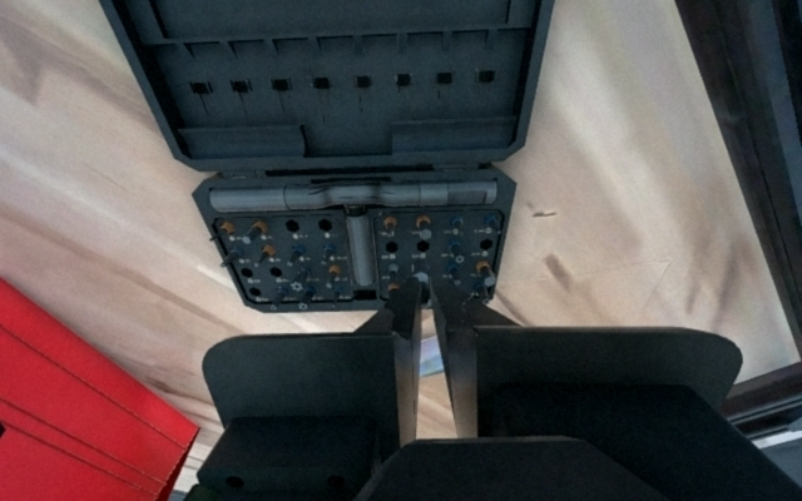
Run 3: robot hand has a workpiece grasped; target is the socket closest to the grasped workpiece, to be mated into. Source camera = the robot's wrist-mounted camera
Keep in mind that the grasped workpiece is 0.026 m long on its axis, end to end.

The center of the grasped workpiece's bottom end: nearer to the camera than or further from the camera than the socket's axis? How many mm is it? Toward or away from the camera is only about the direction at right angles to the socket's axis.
nearer, 4.6 mm
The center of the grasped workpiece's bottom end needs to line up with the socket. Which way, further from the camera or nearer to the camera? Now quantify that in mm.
further, 4.6 mm
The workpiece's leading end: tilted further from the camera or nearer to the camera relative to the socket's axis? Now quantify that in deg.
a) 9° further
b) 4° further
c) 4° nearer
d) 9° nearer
c
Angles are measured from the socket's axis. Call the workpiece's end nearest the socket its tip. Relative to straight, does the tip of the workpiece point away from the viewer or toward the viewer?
toward
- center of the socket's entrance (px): (423, 246)
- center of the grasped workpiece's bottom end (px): (419, 264)
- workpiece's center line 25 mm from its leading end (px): (424, 303)
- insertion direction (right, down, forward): [0.00, -0.51, 0.86]
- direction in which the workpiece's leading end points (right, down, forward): [-0.02, -0.57, 0.82]
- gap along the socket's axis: 24.6 mm
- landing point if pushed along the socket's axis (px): (416, 240)
